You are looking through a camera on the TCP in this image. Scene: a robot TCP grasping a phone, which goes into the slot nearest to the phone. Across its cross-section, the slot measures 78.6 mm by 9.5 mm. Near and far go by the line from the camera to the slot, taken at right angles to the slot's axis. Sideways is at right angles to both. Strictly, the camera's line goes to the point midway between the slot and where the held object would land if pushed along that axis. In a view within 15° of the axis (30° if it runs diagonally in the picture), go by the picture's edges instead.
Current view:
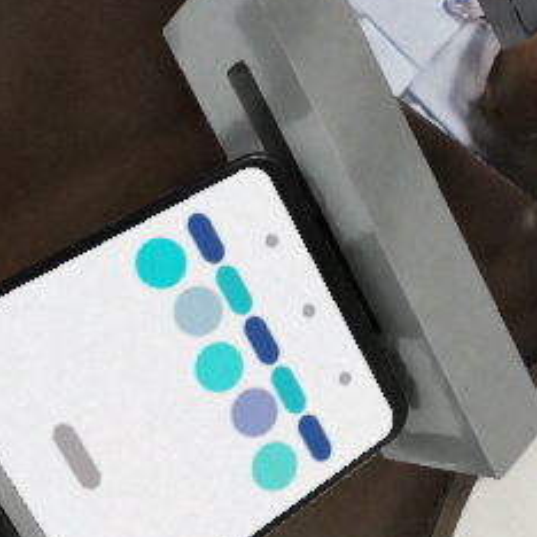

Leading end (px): [344, 284]
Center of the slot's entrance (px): [307, 209]
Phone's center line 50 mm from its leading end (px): [162, 398]
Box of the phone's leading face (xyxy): [273, 154, 415, 407]
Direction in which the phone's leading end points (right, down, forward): [0.82, -0.48, 0.30]
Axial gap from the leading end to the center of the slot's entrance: 4 mm
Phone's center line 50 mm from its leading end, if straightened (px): [178, 403]
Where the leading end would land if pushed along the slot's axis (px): [354, 277]
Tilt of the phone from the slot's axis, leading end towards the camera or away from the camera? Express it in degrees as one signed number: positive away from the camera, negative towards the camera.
-15.0
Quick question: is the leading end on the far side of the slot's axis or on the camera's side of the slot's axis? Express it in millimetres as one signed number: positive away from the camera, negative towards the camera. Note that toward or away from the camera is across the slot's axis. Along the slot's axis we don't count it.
-1
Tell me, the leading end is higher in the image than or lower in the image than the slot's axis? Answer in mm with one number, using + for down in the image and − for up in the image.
20
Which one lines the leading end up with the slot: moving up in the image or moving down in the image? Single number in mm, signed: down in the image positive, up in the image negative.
-20
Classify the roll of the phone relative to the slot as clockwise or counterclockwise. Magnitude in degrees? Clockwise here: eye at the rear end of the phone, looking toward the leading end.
Clockwise, 0.6°
